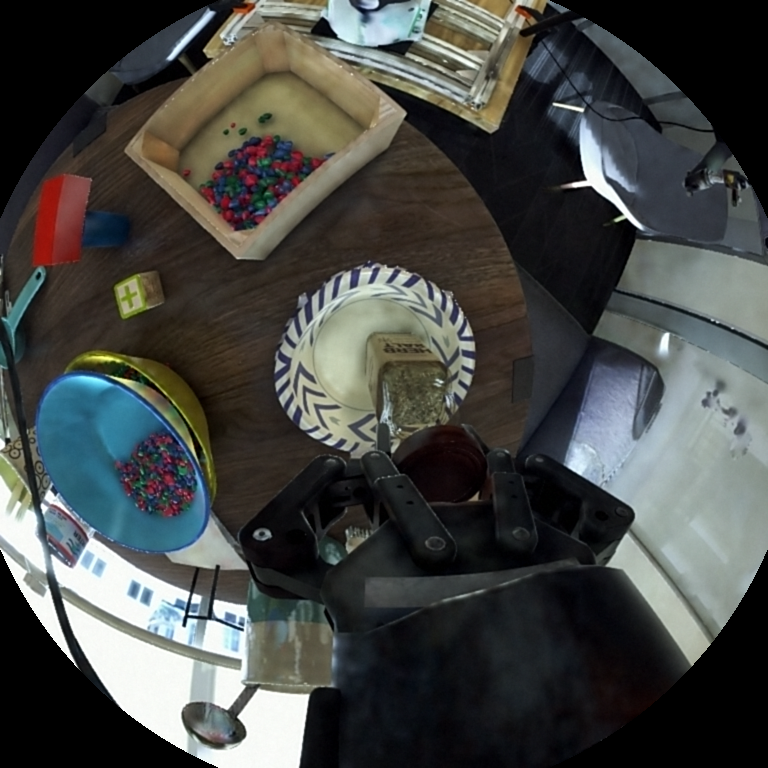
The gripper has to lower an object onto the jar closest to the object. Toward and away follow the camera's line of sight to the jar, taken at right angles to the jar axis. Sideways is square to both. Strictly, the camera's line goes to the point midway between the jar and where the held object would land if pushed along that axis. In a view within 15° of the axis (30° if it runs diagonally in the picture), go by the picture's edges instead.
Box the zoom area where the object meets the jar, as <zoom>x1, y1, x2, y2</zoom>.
<zoom>370, 330, 570, 530</zoom>
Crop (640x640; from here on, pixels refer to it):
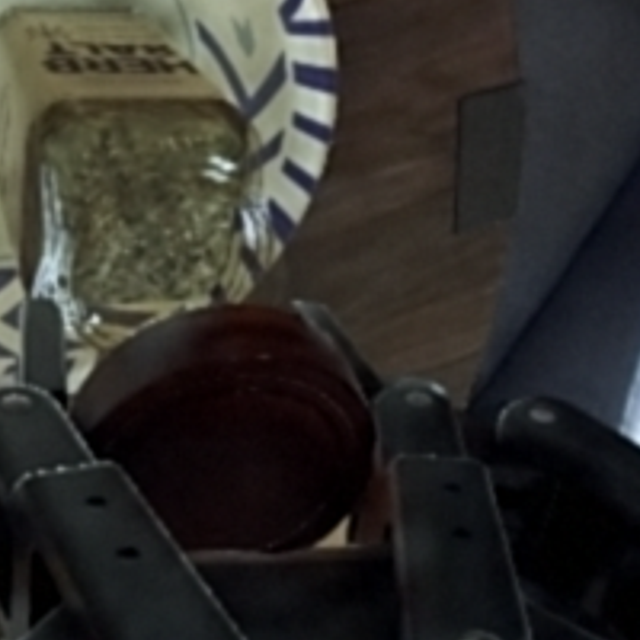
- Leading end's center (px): (213, 424)
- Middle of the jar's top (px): (183, 294)
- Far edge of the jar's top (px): (221, 370)
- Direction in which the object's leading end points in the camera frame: [-0.02, -0.42, 0.91]
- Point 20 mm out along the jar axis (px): (222, 365)
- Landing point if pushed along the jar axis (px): (167, 333)
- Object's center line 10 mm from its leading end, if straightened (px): (235, 469)

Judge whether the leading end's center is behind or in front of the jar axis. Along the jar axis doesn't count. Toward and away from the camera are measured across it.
Behind

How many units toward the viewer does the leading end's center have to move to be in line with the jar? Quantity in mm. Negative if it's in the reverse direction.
5.6

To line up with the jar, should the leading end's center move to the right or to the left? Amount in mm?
5.2 mm right
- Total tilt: 9 degrees
